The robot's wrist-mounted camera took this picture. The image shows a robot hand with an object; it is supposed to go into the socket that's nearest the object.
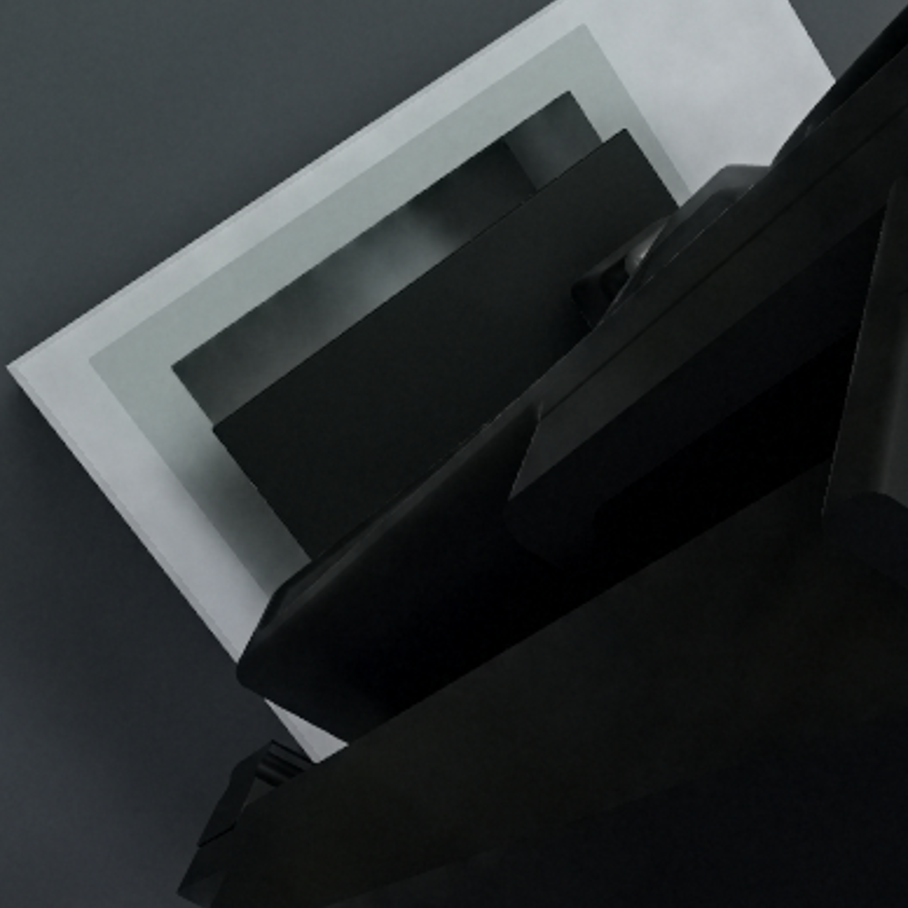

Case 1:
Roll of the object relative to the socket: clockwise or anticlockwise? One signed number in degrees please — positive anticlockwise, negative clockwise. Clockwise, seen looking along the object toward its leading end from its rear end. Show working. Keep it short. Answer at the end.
Across its leading end, its midline runs from (425, 272) to (672, 616)
Matched to the socket, that would run from (426, 271) to (671, 617)
So it's rolled about 0°
Answer: 0
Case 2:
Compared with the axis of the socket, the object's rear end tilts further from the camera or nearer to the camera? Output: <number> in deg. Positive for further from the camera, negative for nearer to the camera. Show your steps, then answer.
Leading end at (551, 448)
10 mm back along its center line: (574, 449)
If it were straight, that would be at (580, 450)
The difference has a component of 5.4 px nearer to the camera
At about 6.99 px/mm, that's 5.4 / 6.99 = 0.8 mm
Its rear end leans asin(0.8 / 10) = 5° that way, so its leading end points further from the camera
Answer: -5
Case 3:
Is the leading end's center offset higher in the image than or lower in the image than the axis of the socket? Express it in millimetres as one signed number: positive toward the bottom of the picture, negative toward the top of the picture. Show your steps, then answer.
Leading end at (551, 448), socket at (500, 394)
Gap along the axis ≈ 14.9 mm
Pushed straight in, it lands at (515, 446)
Its miss has a component of 52.3 px toward the bottom of the picture
Scale that way ≈ 6.67 px/mm
Offset = 52.3 / 6.67 = 7.8 mm
Answer: 7.8
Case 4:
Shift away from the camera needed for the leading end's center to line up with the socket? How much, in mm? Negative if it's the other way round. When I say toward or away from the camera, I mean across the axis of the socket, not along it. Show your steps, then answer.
Leading end at (551, 448), socket at (500, 394)
Gap along the axis ≈ 14.9 mm
Pushed straight in, it lands at (515, 446)
Its miss has a component of 14.7 px further from the camera
Scale that way ≈ 6.27 px/mm
Offset = 14.7 / 6.27 = 2.3 mm
Answer: -2.3
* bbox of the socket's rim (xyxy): [169, 89, 778, 713]
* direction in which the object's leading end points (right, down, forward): [-0.27, 0.01, 0.96]
